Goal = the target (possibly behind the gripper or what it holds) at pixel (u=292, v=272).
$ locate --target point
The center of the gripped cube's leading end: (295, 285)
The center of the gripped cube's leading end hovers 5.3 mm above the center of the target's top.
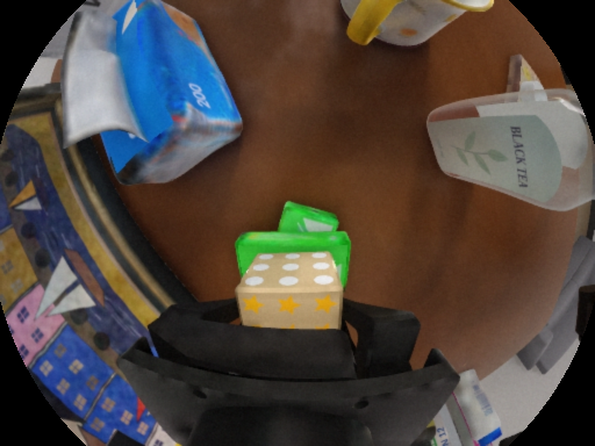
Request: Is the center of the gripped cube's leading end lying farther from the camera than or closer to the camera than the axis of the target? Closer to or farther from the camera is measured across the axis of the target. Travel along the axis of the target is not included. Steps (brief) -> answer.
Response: Leading end at (295, 285), target at (292, 272)
Gap along the axis ≈ 5.3 mm
Pushed straight on, it lands at (295, 281)
Its miss has a component of 8.7 px farther from the camera
Scale that way ≈ 1.07 px/mm
Offset = 8.7 / 1.07 = 8.1 mm
Answer: farther

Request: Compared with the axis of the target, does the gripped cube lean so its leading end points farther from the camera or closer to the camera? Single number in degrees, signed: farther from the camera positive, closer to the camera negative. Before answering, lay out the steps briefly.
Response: If it were straight, the gripped cube would be seen about 37° from end-on
It's seen about 29° from end-on
Its back end leans 37 - 29 = 8° closer to the camera, so its leading end points farther from the camera
Answer: 8

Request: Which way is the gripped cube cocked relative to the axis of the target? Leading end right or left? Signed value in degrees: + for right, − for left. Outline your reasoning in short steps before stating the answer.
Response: Leading end at (295, 285)
30 mm back along its center line: (292, 307)
If it were straight, that would be at (293, 312)
The difference has a component of 0.8 px left
At about 1.6 px/mm, that's 0.8 / 1.6 = 0.5 mm
Its back end leans asin(0.5 / 30) = 1° that way, so its leading end points right
Answer: 1

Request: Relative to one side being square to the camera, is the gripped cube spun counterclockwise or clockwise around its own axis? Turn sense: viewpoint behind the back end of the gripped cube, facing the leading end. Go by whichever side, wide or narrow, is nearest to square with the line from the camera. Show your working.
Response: Across its leading end, its midline runs from (260, 285) to (330, 283)
Square to the camera, that would run from (260, 281) to (330, 287)
So it's rolled about 8° counterclockwise
Answer: counterclockwise
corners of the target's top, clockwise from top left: (235, 243), (350, 243), (344, 295), (244, 294)
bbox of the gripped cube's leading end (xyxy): [256, 250, 330, 313]
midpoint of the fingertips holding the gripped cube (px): (294, 303)
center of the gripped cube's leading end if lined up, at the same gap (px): (292, 276)
